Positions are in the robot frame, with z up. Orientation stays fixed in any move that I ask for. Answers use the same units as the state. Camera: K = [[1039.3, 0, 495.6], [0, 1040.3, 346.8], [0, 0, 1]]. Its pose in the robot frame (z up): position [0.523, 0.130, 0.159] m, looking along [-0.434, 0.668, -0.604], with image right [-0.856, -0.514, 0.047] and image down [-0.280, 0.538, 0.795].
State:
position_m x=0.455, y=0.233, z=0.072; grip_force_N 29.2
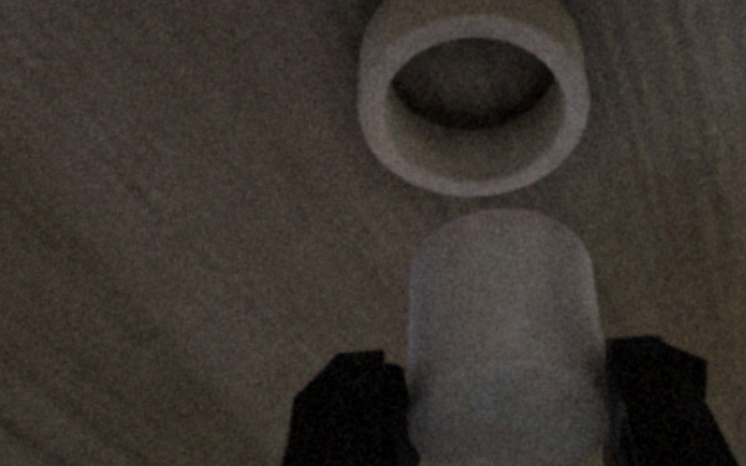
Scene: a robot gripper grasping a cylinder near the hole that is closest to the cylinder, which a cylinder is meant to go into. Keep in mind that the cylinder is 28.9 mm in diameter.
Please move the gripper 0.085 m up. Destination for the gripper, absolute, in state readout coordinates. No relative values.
x=0.455, y=0.233, z=0.157
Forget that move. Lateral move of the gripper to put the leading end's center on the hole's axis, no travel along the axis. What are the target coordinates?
x=0.459, y=0.232, z=0.072
